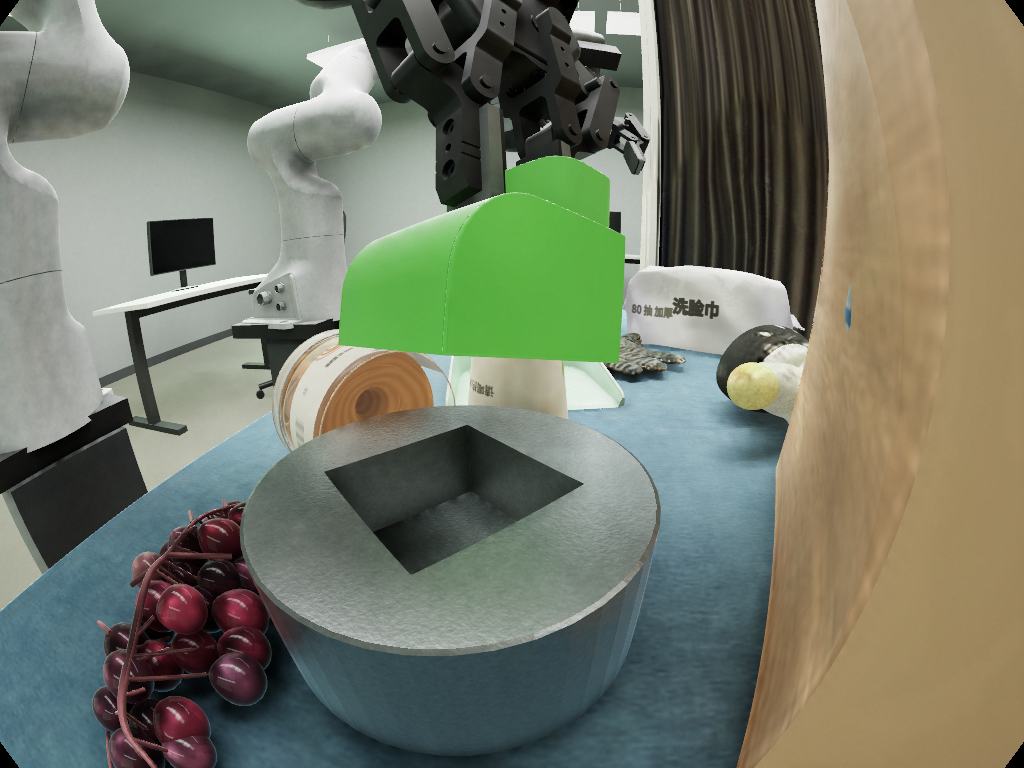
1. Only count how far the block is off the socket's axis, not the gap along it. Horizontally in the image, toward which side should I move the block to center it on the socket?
The left.
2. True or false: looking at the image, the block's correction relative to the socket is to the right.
False
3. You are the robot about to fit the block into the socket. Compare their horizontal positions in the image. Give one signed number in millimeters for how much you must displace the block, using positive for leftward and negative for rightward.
+10.6 mm
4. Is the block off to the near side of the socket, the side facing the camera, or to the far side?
far
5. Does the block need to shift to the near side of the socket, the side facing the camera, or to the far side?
near
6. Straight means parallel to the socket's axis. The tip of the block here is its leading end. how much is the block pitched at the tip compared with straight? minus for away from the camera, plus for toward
+13°
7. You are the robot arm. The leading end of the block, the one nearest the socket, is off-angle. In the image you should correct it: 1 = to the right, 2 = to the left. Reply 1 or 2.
1
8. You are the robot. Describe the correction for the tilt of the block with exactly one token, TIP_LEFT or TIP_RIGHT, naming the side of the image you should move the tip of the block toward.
TIP_RIGHT
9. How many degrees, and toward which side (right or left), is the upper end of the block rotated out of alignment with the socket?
6° to the right
